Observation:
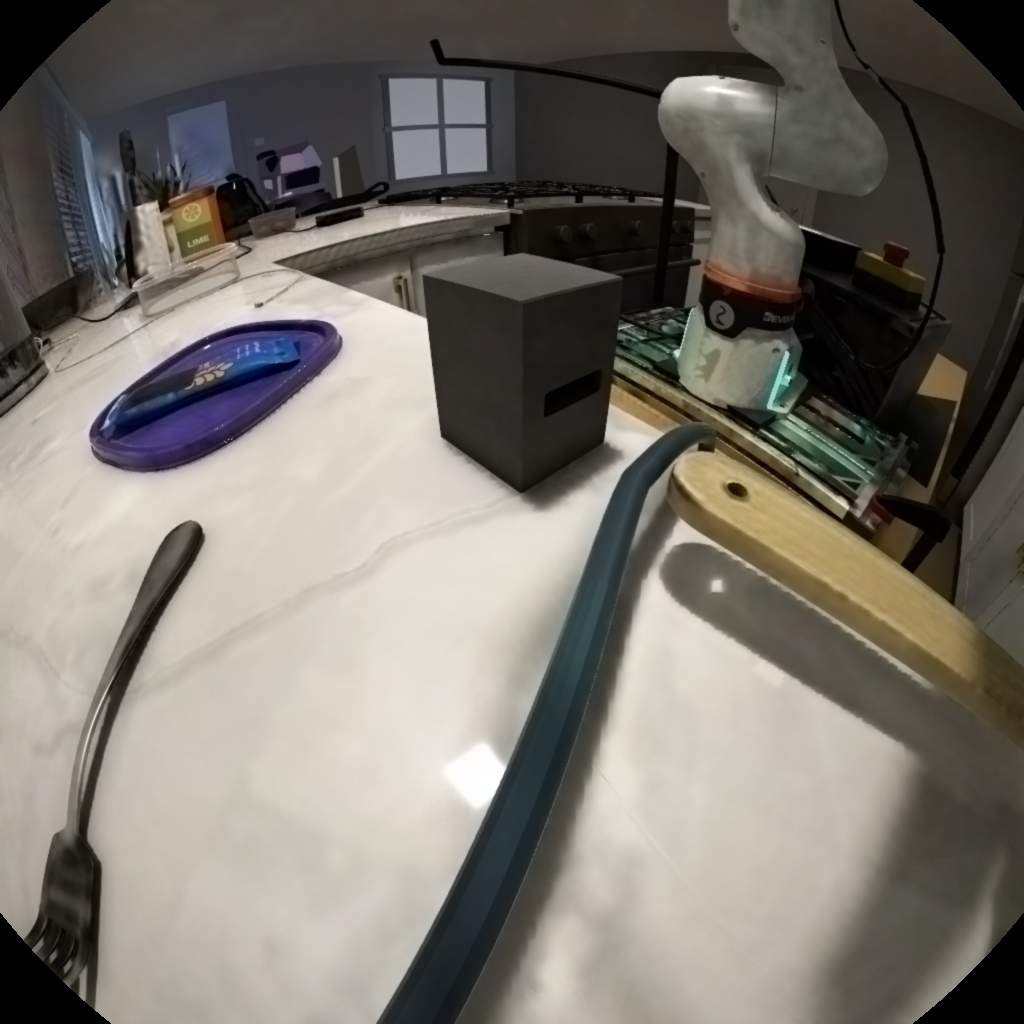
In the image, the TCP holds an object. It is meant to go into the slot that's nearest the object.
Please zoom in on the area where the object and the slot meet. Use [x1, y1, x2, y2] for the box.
[404, 180, 1024, 800]
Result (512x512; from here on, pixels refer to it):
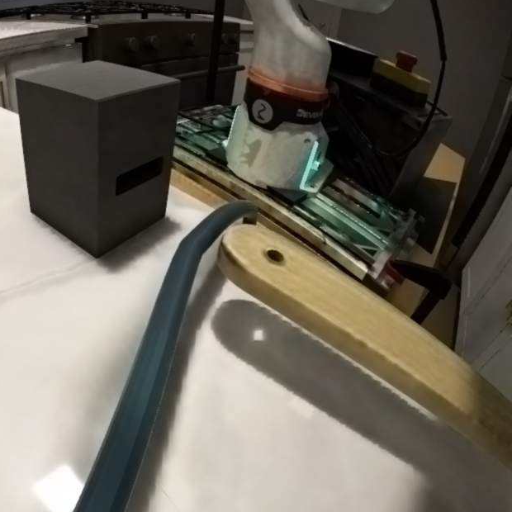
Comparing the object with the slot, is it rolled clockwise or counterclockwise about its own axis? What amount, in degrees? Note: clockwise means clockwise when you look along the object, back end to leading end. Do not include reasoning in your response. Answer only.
Clockwise, 3°
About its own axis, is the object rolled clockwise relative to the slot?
Yes
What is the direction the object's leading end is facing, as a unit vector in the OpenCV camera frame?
[-0.72, -0.50, 0.48]
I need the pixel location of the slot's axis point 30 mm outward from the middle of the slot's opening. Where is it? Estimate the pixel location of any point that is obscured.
(200, 205)
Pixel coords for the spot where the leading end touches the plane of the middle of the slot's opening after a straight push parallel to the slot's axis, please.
(125, 184)
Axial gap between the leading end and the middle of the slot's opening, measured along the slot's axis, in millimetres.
46.4 mm
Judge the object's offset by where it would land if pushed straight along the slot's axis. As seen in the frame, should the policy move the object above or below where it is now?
Above
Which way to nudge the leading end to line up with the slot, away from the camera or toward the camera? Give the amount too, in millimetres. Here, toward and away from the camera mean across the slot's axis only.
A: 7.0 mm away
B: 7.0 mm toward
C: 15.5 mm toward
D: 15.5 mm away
A
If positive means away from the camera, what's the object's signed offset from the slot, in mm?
-7.0 mm
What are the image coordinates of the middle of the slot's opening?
(140, 175)
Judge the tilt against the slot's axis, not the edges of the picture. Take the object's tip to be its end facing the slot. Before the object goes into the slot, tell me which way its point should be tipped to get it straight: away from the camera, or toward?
Away
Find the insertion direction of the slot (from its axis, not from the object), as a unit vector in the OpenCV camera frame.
[-0.67, -0.51, 0.53]
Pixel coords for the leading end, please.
(224, 238)
